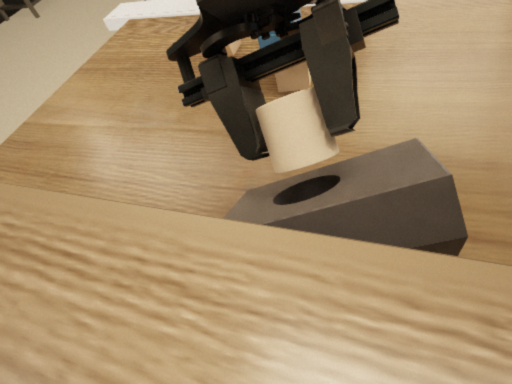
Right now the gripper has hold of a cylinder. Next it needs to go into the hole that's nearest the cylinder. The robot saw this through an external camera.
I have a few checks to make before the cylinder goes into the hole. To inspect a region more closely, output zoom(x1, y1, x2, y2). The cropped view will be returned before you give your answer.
zoom(240, 80, 390, 230)
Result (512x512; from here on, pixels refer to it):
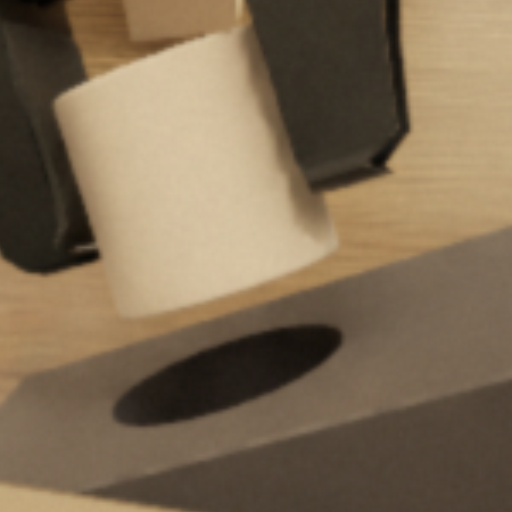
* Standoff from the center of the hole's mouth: 11.5 mm

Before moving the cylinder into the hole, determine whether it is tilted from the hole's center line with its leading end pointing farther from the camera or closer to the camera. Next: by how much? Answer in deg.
4° closer

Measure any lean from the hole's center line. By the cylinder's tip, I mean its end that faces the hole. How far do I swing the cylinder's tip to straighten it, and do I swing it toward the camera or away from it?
4°, away from the camera
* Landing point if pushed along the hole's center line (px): [256, 360]
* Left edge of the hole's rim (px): [111, 413]
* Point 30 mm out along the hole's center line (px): [148, 165]
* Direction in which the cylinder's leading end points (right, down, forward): [0.32, 0.93, 0.15]
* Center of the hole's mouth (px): [224, 373]
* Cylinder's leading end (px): [228, 282]
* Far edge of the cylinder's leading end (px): [222, 271]
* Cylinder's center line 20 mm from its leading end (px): [182, 138]
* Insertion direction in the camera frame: [0.37, 0.90, 0.22]
